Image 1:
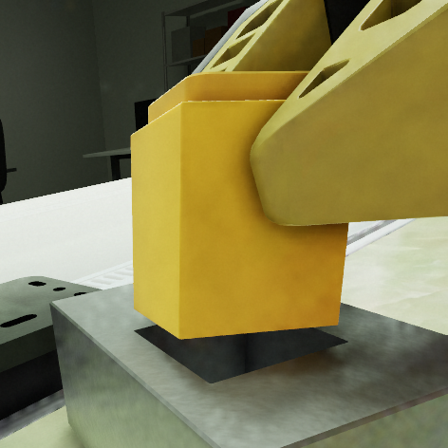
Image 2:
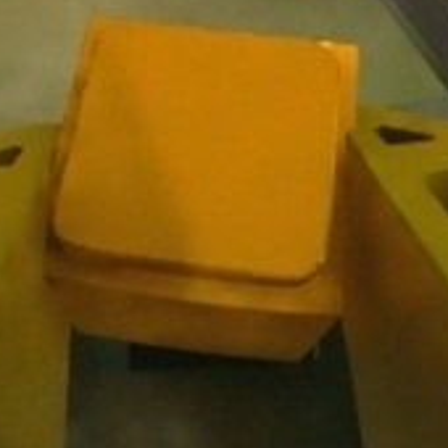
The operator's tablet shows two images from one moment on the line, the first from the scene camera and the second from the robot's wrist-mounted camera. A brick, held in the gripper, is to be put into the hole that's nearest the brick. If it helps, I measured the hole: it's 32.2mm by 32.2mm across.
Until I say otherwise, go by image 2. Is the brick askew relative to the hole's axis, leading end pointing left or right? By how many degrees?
Left, 4°
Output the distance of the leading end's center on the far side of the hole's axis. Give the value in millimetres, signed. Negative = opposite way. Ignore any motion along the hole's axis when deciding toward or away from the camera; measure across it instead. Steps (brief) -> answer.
Image 2: leading end at (204, 249), hole at (203, 269)
Image 1: leading end at (223, 316), hole at (231, 335)
Let g be the gap along the axis, d the offset away from image 2's camera, and s the offset to the right in image 2
s ≈ 1.1 mm
In image 2 it looks 2.8 mm out along the axis: 0.36 g + 0.93 d - 0.01 s = 2.8
In image 1 it looks 4.2 mm out along the axis: 0.92 g - 0.3 d + 0.24 s = 4.2
Solving: g = 4.7 mm, d = 1.2 mm
=> 1.2
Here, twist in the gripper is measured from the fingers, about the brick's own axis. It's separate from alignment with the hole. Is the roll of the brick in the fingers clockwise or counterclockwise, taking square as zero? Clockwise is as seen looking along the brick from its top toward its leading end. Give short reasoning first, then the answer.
Across its leading end, its midline runs from (99, 233) to (310, 260)
Square in the fingers, that would run from (97, 252) to (310, 240)
So it's rolled about 11° clockwise
=> Clockwise
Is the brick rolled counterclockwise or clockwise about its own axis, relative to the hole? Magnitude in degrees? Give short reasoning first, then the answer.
Across its leading end, its midline runs from (99, 233) to (310, 260)
Matched to the hole, that would run from (97, 250) to (310, 242)
So it's rolled about 10° clockwise
=> Clockwise, 10°
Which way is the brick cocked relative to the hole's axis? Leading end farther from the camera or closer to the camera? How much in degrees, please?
Farther, 8°
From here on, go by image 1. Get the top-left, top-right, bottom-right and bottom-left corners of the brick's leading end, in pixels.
(133, 309), (255, 299), (339, 325), (179, 339)
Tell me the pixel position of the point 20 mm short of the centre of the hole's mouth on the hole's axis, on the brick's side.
(232, 244)
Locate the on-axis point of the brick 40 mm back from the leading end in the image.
(231, 110)
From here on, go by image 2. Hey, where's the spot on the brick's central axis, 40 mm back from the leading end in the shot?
(203, 151)
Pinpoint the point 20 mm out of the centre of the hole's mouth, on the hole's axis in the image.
(185, 219)
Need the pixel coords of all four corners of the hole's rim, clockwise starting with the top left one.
(103, 184), (299, 168), (319, 358), (95, 370)
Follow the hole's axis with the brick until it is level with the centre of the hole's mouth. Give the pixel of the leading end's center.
(207, 259)
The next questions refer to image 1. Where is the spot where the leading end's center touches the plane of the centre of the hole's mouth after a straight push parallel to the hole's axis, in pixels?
(223, 336)
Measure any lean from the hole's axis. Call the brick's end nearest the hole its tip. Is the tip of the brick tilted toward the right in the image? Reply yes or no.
no
